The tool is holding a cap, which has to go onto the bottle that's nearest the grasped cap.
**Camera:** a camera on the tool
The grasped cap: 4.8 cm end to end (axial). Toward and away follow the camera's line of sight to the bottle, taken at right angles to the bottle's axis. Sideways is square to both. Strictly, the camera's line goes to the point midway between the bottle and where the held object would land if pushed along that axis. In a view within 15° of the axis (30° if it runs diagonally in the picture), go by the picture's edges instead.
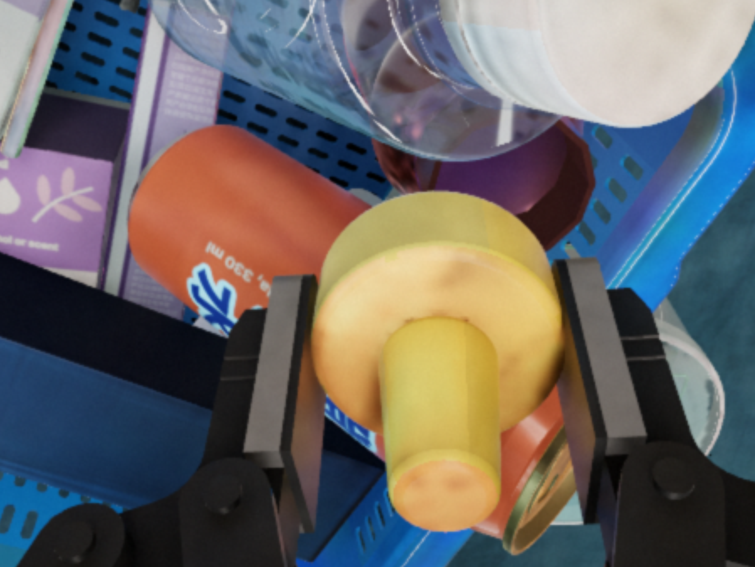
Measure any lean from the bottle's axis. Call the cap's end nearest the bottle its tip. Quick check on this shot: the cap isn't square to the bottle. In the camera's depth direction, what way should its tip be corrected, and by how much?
Toward the camera, 3°
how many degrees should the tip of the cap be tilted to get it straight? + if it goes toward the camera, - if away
+3°
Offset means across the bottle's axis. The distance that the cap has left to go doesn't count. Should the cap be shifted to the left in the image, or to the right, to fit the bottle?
It should be shifted to the right.
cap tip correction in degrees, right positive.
-6
